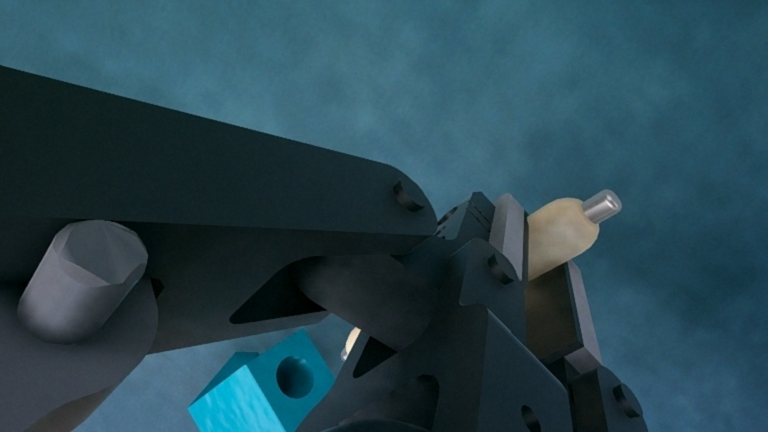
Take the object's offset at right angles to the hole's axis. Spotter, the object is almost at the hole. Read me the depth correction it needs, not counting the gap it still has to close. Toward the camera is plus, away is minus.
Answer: +10.0 mm
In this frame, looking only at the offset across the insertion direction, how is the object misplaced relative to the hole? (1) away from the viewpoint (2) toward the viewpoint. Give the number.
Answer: 1
